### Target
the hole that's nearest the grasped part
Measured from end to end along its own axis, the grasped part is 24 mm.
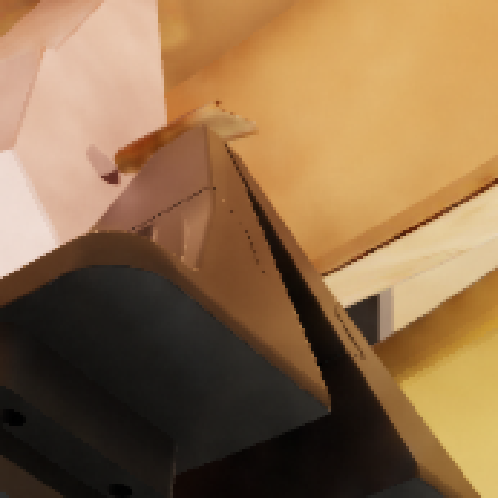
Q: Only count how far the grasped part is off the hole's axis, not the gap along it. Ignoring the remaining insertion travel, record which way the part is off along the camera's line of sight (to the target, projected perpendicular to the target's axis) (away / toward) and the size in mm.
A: Away, 2.7 mm

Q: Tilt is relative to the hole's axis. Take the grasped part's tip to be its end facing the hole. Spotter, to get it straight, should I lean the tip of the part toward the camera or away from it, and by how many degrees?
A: Away from the camera, 12°

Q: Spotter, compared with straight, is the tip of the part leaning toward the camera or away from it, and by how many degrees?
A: Toward the camera, 12°
